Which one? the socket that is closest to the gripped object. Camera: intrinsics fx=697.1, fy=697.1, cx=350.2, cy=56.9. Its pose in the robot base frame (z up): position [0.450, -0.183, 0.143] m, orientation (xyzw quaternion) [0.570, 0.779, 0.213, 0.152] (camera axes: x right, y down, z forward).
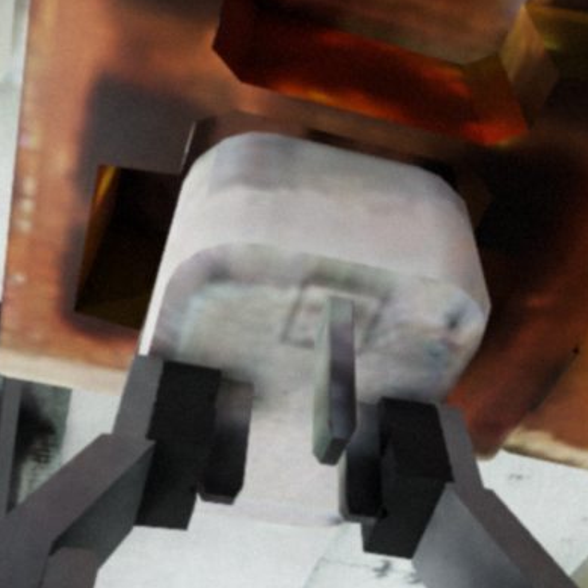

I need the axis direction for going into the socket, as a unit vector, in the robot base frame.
[0.00, 0.00, -1.00]
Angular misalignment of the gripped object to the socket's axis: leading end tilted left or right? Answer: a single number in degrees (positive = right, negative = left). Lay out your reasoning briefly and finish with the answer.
Leading end at (295, 281)
50 mm back along its center line: (281, 536)
If it were straight, that would be at (275, 536)
The difference has a component of 5.8 px right
At about 6.53 px/mm, that's 5.8 / 6.53 = 0.9 mm
Its back end leans asin(0.9 / 50) = 1° that way, so its leading end points left
Answer: -1
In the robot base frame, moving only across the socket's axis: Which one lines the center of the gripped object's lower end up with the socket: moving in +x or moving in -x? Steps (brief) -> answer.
Move right ≈ 0.4 mm, along [-0.21, 0.98, 0.00]
Move away from the camera ≈ 3.4 mm, along [0.98, 0.21, 0.00]
x: 0.4 × -0.21 + 3.4 × 0.98 = 3.2 mm
Answer: +x
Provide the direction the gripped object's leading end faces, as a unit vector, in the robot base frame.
[0.01, -0.02, -1.00]
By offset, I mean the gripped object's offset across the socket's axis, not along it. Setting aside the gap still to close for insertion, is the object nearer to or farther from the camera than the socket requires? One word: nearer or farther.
nearer
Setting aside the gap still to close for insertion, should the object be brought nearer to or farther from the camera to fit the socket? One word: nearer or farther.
farther
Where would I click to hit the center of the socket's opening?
(296, 288)
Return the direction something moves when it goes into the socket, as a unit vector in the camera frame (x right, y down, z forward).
[-0.01, -0.50, 0.86]
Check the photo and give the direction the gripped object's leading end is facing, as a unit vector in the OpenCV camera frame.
[-0.02, -0.50, 0.86]
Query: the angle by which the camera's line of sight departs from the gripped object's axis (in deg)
48°
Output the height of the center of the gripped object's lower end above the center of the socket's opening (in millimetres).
1.2 mm
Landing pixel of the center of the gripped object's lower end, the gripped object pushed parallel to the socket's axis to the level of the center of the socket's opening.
(295, 277)
